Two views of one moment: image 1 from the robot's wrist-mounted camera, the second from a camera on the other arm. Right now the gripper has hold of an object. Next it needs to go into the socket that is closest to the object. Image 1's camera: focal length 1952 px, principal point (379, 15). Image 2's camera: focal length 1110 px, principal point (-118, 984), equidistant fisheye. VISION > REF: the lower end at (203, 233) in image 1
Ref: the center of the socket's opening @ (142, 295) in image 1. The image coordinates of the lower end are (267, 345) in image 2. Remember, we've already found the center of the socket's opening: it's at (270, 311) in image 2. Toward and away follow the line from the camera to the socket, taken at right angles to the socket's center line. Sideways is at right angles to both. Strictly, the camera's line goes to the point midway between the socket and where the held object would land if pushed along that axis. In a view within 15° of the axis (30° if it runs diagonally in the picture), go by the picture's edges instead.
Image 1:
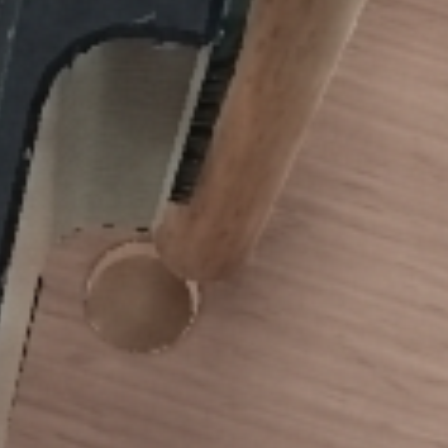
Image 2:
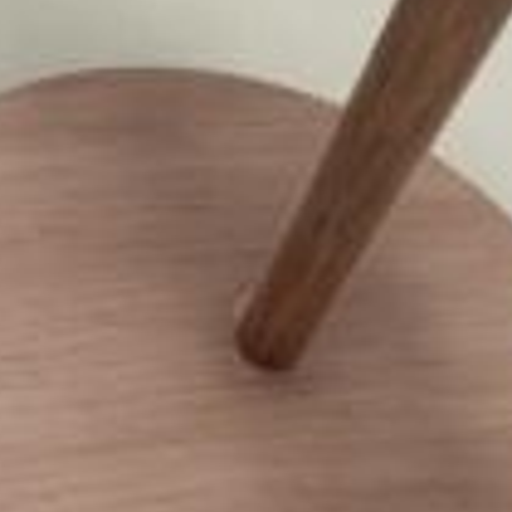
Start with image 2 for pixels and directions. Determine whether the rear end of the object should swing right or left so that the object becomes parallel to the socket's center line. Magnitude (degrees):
left, 2.8°

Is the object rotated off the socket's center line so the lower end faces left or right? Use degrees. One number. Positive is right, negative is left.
-2.8

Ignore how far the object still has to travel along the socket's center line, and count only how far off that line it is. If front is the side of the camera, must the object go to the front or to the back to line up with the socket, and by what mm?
To the back, 9 mm.

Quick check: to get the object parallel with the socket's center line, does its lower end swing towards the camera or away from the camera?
towards

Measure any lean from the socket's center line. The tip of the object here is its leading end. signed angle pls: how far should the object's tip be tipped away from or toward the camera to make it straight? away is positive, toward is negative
-3.7°

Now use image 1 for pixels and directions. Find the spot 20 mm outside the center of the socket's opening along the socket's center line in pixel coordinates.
(149, 265)

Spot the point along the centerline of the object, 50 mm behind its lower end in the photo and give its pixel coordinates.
(254, 89)

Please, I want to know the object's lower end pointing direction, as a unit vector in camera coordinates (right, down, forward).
[-0.17, 0.36, 0.92]

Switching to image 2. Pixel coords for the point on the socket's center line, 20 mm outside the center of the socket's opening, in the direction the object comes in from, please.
(302, 235)

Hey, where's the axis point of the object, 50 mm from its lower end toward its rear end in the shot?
(374, 149)

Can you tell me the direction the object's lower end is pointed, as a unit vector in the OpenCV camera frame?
[0.01, 0.03, 1.00]

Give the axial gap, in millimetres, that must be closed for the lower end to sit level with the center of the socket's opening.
1 mm

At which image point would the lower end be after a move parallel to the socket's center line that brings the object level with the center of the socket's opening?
(265, 350)

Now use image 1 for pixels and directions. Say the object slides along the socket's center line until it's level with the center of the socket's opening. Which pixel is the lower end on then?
(203, 235)

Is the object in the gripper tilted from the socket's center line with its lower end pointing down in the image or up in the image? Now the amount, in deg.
down, 4.5°

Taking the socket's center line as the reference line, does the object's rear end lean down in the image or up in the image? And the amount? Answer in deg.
up, 4.5°

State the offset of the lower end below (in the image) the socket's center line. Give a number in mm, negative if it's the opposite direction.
-7
